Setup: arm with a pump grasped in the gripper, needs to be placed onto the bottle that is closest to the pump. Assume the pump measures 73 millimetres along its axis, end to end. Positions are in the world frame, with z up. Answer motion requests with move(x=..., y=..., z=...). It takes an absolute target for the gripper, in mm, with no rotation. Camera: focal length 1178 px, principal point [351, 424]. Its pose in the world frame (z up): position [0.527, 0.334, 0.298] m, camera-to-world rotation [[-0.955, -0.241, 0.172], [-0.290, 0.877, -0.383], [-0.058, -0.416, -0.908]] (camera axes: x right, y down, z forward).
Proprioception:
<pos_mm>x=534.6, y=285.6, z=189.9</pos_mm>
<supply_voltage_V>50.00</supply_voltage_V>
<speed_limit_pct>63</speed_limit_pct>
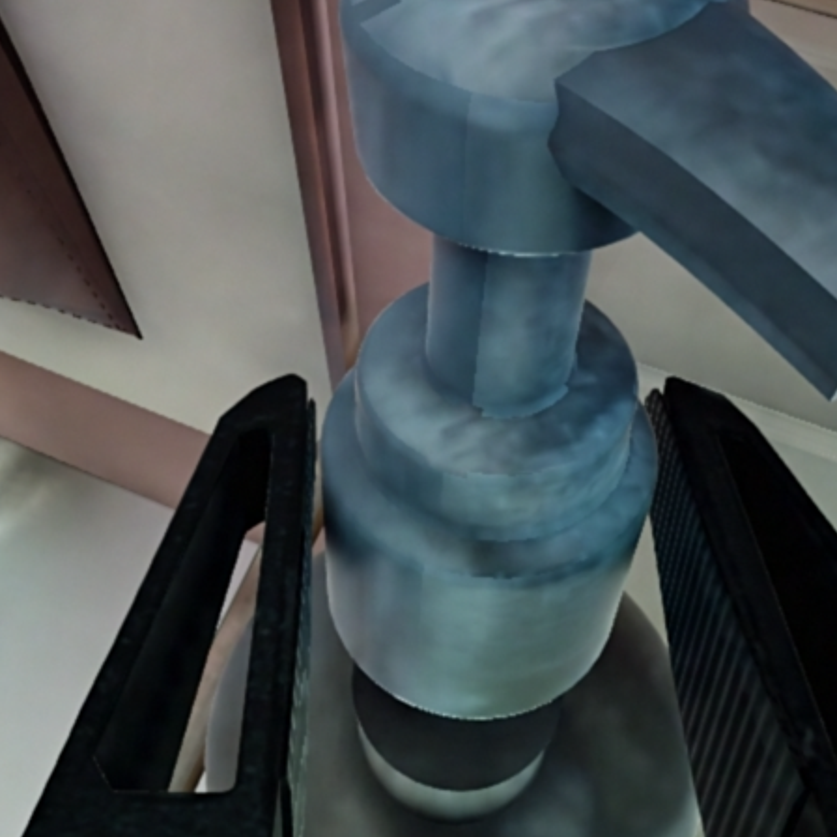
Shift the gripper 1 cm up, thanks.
move(x=534.6, y=285.6, z=199.9)
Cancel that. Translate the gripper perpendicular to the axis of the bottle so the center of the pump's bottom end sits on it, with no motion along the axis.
move(x=533.8, y=292.6, z=189.9)
